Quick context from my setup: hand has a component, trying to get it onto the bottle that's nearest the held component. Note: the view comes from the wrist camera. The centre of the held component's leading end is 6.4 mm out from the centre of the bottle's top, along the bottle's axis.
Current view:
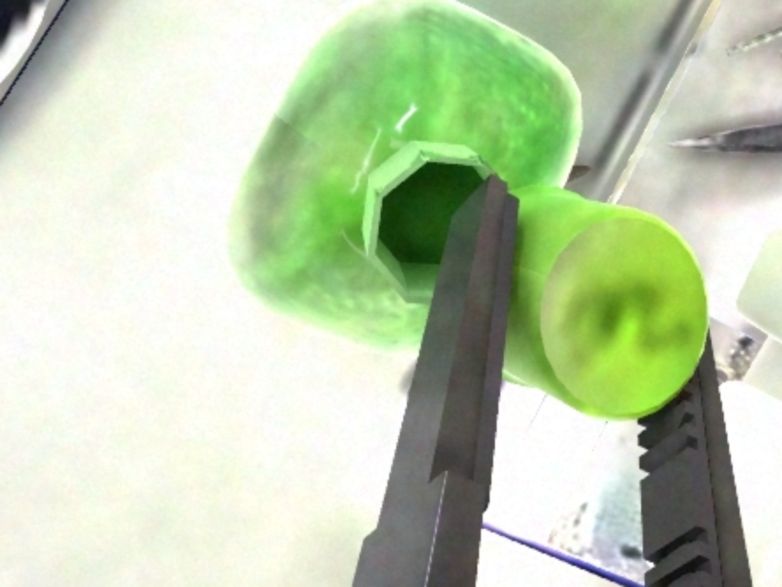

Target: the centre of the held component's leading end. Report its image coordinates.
(539, 282)
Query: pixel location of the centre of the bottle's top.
(447, 230)
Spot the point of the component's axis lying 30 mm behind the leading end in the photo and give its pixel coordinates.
(614, 296)
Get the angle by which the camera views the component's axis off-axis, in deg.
25°
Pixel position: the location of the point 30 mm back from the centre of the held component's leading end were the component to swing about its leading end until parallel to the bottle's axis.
(582, 330)
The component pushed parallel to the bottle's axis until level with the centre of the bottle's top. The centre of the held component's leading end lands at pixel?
(531, 274)
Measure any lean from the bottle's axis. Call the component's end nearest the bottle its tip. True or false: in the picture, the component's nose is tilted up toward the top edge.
False
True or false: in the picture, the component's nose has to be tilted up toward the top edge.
True
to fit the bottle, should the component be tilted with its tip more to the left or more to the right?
right
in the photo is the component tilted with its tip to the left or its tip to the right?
left
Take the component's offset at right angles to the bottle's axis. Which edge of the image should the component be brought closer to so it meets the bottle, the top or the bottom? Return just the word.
top
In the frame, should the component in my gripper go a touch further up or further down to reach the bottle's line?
up
